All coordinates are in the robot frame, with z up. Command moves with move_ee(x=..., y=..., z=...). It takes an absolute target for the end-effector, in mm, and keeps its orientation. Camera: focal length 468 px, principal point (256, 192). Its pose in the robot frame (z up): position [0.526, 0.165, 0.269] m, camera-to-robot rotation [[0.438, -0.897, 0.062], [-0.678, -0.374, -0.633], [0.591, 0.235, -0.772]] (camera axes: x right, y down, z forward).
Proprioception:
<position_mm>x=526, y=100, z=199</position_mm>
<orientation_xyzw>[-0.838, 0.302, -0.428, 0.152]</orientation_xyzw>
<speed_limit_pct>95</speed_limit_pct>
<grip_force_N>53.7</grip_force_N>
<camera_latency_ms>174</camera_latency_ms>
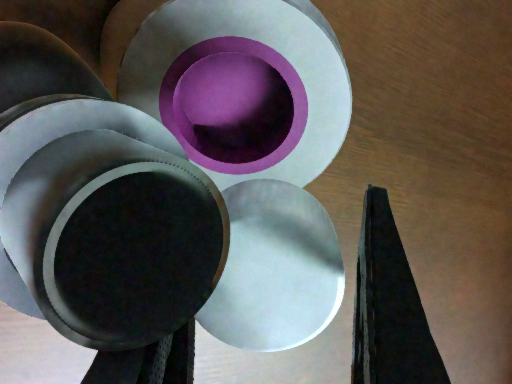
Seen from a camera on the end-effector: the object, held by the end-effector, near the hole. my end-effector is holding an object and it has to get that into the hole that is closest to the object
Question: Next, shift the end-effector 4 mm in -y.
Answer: move_ee(x=526, y=96, z=199)
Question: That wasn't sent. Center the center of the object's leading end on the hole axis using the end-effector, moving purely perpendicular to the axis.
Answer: move_ee(x=532, y=116, z=196)
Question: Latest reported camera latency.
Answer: 174 ms
